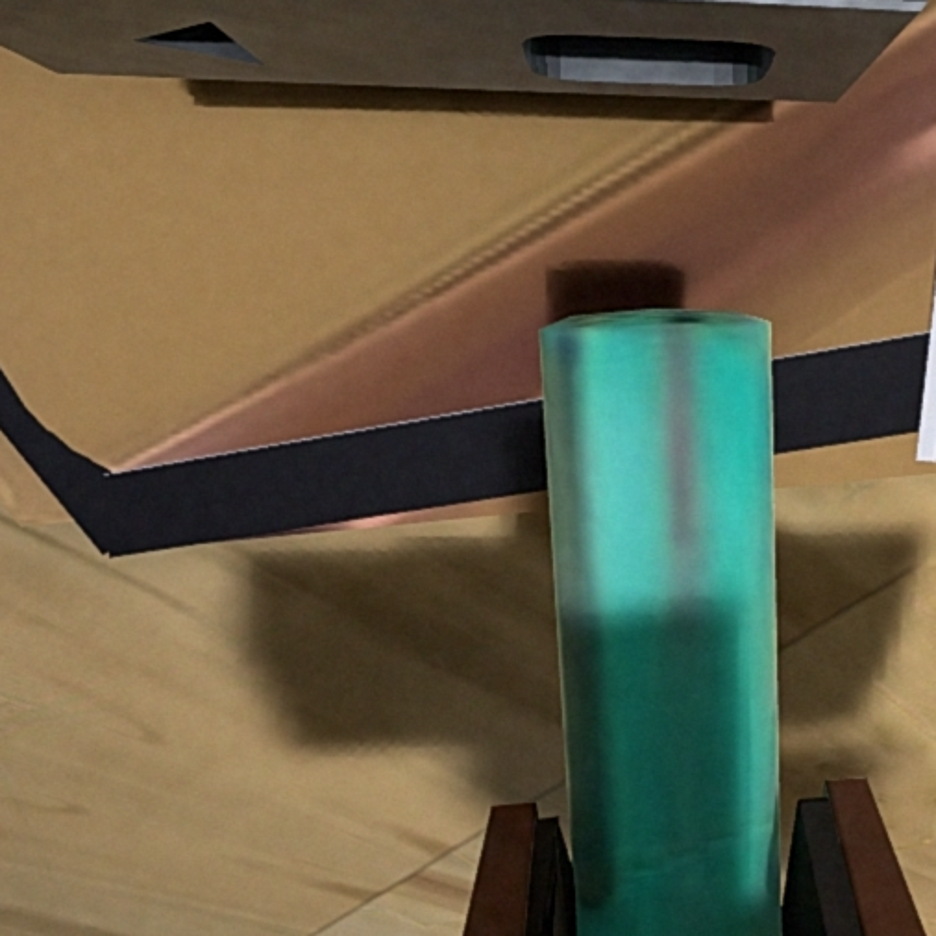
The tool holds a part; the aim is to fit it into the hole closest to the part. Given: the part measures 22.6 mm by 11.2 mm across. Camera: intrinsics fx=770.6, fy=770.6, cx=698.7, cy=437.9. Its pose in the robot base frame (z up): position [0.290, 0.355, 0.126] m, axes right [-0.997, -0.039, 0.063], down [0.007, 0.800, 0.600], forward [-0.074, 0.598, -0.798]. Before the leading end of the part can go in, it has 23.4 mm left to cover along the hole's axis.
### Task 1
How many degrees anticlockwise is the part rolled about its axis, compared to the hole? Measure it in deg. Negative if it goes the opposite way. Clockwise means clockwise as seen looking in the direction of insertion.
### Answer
-7
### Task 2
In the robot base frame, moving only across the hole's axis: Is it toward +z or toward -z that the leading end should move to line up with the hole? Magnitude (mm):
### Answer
-z, 0.3 mm
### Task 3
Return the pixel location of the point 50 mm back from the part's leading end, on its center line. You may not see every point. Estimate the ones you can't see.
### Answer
[671, 774]
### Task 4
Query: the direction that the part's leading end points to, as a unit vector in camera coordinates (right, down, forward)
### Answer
[-0.03, -0.99, -0.15]
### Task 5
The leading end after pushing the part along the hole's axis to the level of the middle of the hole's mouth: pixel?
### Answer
[652, 61]
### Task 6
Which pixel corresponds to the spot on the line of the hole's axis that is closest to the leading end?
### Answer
[650, 309]
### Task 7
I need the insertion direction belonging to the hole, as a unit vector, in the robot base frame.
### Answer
[0.00, -0.87, -0.50]
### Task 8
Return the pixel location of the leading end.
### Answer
[653, 308]
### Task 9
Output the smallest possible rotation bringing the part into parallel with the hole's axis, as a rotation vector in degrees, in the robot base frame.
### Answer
[1, 1, -2]
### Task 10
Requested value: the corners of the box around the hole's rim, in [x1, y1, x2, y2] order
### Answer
[522, 34, 773, 85]
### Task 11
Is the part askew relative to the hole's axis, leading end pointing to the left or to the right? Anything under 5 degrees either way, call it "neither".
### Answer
neither
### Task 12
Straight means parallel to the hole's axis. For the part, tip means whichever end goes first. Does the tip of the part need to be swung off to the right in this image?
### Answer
Yes.
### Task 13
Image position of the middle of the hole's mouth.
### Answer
[649, 62]
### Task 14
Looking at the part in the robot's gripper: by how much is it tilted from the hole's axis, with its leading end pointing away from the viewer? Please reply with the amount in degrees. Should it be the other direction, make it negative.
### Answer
-1
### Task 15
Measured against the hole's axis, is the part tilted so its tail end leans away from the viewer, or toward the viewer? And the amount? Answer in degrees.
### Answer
away, 1 degree
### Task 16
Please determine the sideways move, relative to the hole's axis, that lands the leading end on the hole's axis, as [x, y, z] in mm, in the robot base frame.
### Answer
[0.2, 0.2, -0.3]
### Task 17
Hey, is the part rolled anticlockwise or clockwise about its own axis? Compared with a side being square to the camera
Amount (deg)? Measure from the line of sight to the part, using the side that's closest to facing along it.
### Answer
clockwise, 10 degrees
